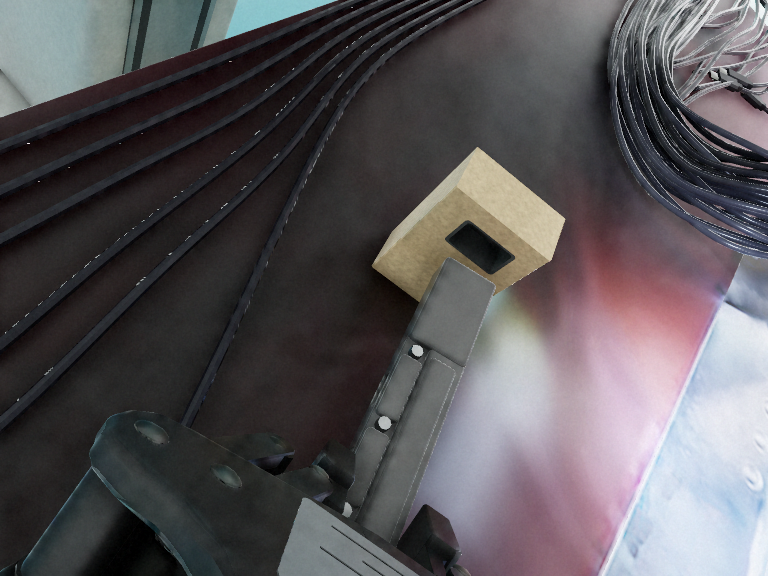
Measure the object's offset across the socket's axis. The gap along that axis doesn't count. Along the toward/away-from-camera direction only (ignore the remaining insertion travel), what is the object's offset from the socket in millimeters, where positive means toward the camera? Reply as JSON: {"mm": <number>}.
{"mm": 1}
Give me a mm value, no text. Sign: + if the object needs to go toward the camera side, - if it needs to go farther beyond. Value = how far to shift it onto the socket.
-1
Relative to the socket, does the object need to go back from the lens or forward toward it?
Back from the lens, 1 mm.
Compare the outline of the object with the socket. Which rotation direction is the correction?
Clockwise
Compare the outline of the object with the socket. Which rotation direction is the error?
Counterclockwise
